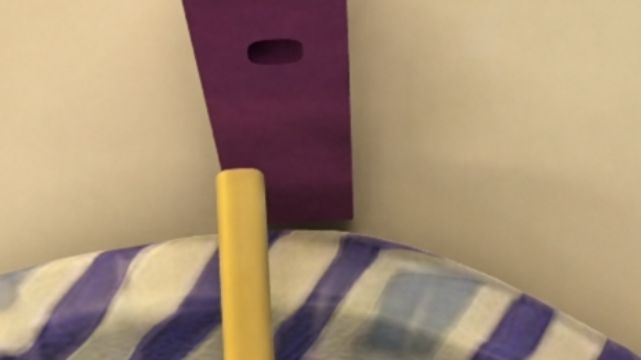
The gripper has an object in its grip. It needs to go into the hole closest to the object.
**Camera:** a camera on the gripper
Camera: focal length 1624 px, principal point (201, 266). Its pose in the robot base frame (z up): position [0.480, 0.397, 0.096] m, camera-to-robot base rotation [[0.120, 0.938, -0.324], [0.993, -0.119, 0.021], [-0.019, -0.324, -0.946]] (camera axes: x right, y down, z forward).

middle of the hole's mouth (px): (275, 52)
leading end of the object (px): (239, 176)
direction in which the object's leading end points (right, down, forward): [-0.04, -0.94, 0.33]
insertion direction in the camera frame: [-0.02, -0.95, 0.32]
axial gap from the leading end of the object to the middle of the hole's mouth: 15.5 mm
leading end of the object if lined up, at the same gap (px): (280, 184)
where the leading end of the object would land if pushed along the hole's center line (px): (236, 43)

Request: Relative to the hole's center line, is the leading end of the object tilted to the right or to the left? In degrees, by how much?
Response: 1.1° left

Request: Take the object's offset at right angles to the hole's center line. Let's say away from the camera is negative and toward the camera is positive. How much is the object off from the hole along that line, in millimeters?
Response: +2.4 mm

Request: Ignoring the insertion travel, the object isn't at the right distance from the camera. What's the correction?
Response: Move it farther from the camera.

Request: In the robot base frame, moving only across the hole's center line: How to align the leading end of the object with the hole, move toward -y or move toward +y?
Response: +y

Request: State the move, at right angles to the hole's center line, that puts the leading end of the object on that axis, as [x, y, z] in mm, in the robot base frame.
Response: [0.4, 4.3, -2.3]

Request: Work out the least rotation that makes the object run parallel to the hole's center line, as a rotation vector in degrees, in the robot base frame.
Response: [0, 0, -1]

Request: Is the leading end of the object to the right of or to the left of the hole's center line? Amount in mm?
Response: 4.3 mm left

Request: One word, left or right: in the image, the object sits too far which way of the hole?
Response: left
